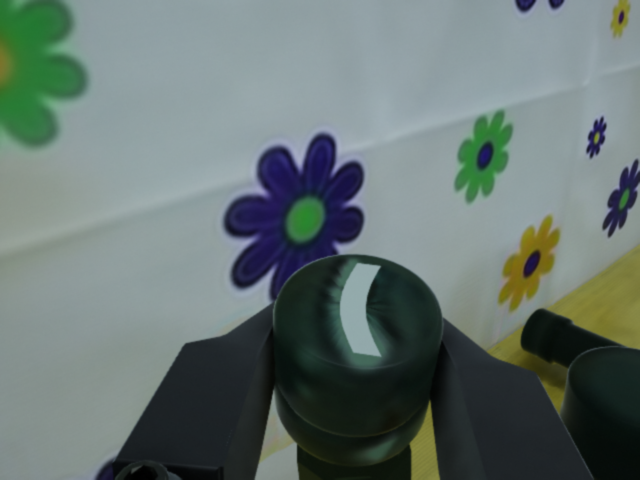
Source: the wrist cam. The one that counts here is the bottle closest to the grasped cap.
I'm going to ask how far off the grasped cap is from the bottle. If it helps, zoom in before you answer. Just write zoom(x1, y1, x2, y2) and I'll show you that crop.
zoom(190, 160, 510, 480)
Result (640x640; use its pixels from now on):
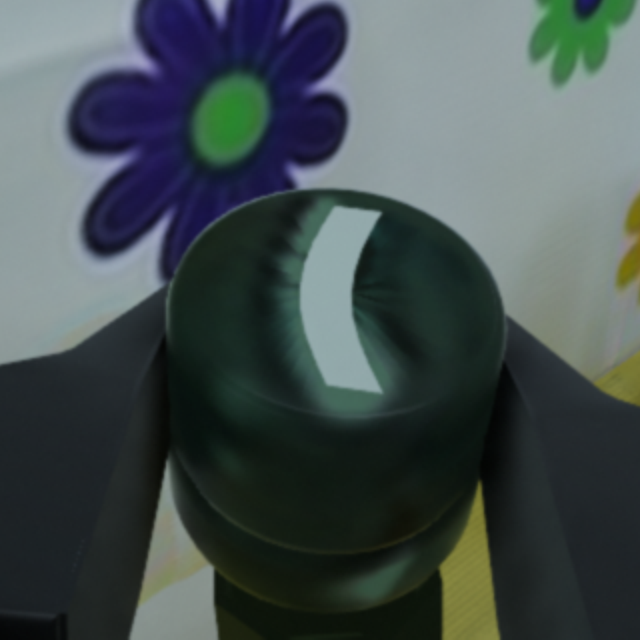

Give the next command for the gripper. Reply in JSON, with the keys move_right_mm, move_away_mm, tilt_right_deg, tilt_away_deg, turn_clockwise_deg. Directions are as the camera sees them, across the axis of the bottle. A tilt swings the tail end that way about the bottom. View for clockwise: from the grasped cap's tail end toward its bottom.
{"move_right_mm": -0.1, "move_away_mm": 0.3, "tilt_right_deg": -5, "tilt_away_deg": 13, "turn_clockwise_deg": 0}

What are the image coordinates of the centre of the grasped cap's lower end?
x=319, y=478

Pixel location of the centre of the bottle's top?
x=323, y=555

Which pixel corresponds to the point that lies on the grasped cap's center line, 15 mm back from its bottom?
x=328, y=387

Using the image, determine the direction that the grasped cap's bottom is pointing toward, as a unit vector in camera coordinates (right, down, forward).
[-0.02, 0.78, 0.63]

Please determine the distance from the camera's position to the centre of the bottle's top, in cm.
12.5 cm

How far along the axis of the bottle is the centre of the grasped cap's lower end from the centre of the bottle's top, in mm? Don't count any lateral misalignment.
11.5 mm

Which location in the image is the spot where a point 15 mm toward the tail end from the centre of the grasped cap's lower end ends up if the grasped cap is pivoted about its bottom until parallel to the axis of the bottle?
x=312, y=363

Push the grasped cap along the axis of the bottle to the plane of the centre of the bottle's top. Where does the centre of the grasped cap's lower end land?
x=324, y=557

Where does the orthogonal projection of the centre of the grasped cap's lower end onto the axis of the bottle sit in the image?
x=318, y=476
